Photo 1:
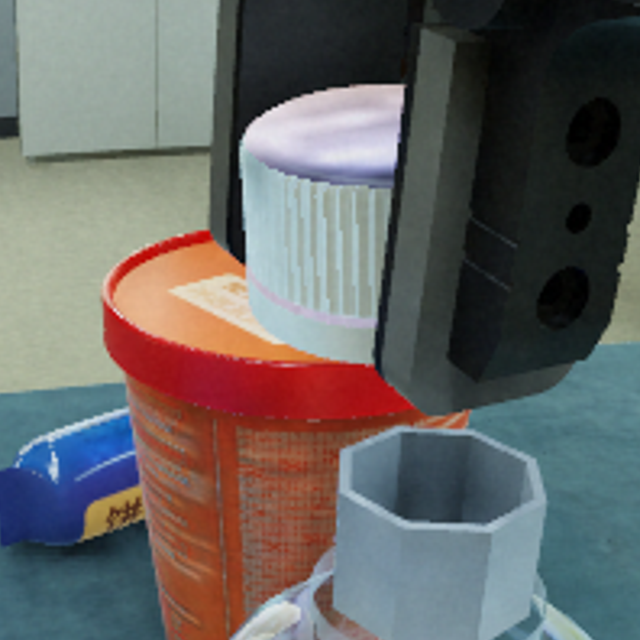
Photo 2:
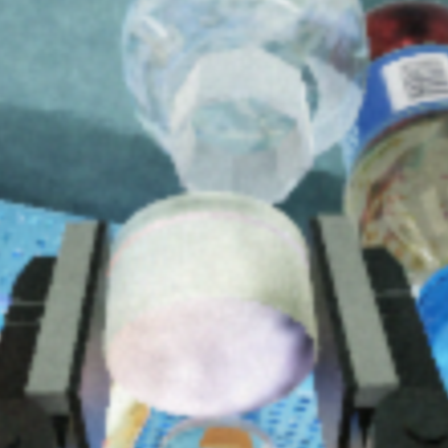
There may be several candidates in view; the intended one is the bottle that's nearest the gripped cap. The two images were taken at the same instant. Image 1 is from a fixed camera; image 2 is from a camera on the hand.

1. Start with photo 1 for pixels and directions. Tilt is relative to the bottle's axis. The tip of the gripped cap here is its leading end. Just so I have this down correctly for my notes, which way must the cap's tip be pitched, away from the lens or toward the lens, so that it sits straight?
Toward

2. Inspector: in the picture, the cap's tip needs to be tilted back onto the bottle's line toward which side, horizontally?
Left

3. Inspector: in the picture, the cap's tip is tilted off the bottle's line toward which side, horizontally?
Right
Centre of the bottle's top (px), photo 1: (441, 475)
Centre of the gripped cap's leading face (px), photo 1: (389, 292)
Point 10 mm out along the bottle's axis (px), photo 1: (448, 402)
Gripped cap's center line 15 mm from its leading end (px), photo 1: (387, 171)
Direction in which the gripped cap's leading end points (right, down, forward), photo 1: [0.05, 0.81, 0.58]
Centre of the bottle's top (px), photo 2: (241, 152)
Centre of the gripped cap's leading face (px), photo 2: (208, 261)
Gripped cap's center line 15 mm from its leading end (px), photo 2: (210, 336)
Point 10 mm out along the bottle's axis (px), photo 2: (239, 184)
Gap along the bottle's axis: 23.1 mm
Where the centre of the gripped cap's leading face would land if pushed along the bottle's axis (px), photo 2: (215, 180)
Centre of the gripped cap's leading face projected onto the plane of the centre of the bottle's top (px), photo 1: (377, 468)

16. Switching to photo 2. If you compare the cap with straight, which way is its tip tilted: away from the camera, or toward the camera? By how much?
Toward the camera, 7.5 degrees
